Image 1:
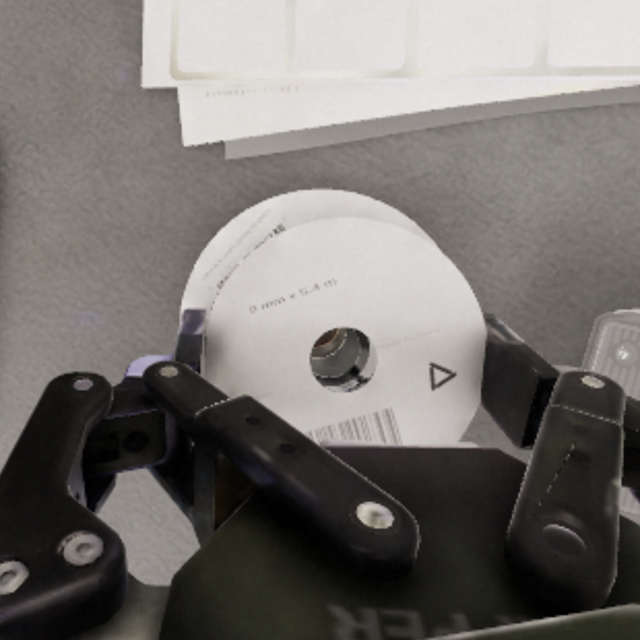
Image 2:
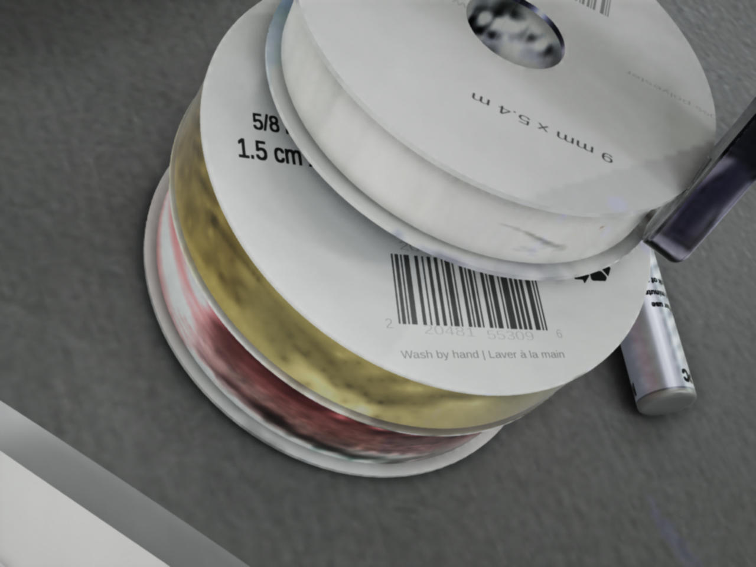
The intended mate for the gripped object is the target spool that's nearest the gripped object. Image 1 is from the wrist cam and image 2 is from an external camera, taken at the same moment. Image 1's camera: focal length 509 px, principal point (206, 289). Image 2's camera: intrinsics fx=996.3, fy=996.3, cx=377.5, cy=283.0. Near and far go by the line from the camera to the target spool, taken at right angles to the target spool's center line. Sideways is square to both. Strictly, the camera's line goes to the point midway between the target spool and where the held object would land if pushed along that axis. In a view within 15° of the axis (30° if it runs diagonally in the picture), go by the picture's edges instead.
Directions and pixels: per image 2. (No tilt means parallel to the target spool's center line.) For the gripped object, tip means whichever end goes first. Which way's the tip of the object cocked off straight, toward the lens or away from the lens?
Toward
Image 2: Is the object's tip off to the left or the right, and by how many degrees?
The right, 5°
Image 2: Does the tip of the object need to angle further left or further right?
Further left
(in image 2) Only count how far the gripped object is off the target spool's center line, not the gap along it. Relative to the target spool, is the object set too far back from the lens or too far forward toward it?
Too far back from the lens, 4.2 mm.
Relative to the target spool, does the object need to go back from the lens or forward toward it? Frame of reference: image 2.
Forward toward the lens, 4.2 mm.
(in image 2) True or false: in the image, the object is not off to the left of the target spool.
False
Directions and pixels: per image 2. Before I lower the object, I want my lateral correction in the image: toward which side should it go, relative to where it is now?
The right.
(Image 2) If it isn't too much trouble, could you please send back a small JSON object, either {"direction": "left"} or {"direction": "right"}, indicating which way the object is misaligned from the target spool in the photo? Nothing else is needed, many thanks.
{"direction": "left"}
